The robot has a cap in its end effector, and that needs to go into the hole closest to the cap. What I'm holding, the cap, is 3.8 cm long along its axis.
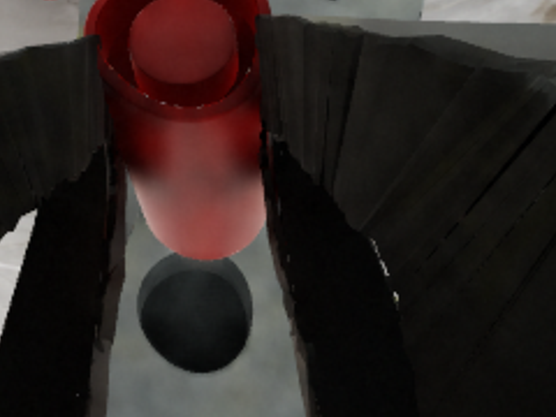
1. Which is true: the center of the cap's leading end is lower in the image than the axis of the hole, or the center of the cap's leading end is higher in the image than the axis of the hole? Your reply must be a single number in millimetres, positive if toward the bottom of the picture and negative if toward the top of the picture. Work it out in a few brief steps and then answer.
Leading end at [204, 195], hole at [195, 307]
Gap along the axis ≈ 64.3 mm
Pushed straight in, it lands at [196, 309]
Its miss has a component of 2.3 px toward the bottom of the picture
Scale that way ≈ 5.95 px/mm
Offset = 2.3 / 5.95 = 0.4 mm
Final answer: 0.4

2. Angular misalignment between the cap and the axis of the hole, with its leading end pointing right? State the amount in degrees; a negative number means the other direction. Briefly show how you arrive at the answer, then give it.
Leading end at [204, 195]
30 mm back along its center line: [186, 72]
If it were straight, that would be at [212, 91]
The difference has a component of 24.2 px left
At about 10.62 px/mm, that's 24.2 / 10.62 = 2.3 mm
Its rear end leans asin(2.3 / 30) = 4° that way, so its leading end points right
Final answer: 4

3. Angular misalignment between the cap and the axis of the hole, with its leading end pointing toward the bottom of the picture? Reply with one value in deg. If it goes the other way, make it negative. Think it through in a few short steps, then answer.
Leading end at [204, 195]
30 mm back along its center line: [186, 72]
If it were straight, that would be at [212, 91]
The difference has a component of 20.7 px toward the top of the picture
At about 9.8 px/mm, that's 20.7 / 9.8 = 2.1 mm
Its rear end leans asin(2.1 / 30) = 4° that way, so its leading end points toward the bottom of the picture
Final answer: 4

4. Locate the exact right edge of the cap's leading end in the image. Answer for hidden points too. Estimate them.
[269, 192]

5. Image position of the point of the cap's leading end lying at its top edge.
[201, 135]

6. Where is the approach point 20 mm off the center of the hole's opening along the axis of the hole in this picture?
[197, 280]
